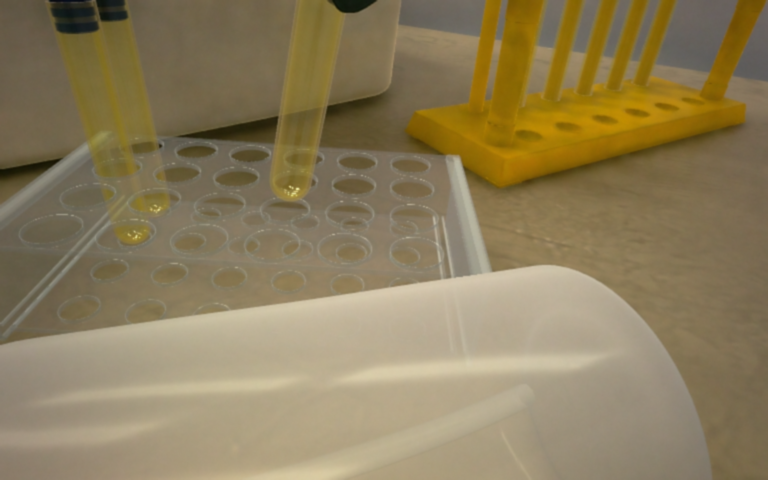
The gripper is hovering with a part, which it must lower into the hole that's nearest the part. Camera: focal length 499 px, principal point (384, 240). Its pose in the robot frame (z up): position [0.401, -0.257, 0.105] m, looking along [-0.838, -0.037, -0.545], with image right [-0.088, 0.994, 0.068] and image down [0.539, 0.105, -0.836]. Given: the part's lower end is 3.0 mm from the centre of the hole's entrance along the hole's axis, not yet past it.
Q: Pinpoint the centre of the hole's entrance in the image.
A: (285, 208)

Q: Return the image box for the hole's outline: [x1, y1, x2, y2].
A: [260, 197, 309, 220]

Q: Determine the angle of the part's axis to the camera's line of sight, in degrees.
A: 64.6

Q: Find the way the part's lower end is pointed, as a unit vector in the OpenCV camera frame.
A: [-0.25, 0.85, 0.46]

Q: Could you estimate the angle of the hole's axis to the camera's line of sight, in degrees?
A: 60.3

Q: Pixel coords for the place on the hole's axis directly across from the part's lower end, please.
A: (284, 199)

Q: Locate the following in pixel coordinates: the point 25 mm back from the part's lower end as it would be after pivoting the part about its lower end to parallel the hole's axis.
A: (283, 113)

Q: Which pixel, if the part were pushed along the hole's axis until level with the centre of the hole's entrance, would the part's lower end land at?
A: (287, 208)

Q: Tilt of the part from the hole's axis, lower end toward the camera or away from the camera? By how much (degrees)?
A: 2.7 degrees toward

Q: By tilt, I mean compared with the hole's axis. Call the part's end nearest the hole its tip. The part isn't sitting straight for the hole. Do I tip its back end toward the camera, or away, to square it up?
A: Toward

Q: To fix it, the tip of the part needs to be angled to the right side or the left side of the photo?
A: It needs to be angled to the right side.

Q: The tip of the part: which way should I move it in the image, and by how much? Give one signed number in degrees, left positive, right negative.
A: -11.1°

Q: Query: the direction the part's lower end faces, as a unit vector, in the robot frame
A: [0.10, -0.17, -0.98]

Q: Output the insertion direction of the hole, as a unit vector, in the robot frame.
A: [0.00, 0.00, -1.00]

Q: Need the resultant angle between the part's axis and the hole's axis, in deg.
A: 11.4
